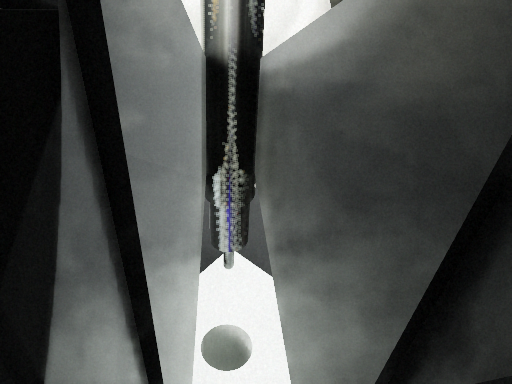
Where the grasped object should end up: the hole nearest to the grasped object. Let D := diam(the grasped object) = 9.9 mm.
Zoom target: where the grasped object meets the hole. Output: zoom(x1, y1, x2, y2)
zoom(100, 110, 370, 380)
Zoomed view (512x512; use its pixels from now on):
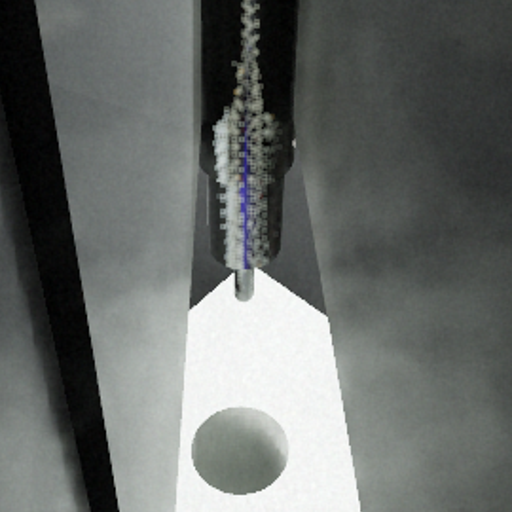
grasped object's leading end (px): [243, 299]
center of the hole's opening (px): [240, 449]
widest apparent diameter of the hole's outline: 98 px
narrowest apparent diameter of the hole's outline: 88 px
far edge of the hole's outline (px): [241, 406]
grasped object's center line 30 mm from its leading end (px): [247, 92]
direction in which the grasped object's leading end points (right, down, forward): [-0.05, 0.75, 0.66]
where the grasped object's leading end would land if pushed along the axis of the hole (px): [240, 412]
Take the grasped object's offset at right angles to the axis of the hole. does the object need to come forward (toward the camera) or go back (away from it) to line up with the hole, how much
forward, 5 mm
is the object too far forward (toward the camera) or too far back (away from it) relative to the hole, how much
too far back, 5 mm
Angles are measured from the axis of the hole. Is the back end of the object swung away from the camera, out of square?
Yes
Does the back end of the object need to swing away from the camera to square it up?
No
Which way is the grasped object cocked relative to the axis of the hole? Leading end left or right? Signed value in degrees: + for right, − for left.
0.3
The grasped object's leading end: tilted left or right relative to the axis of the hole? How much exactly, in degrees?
right, 0.3°
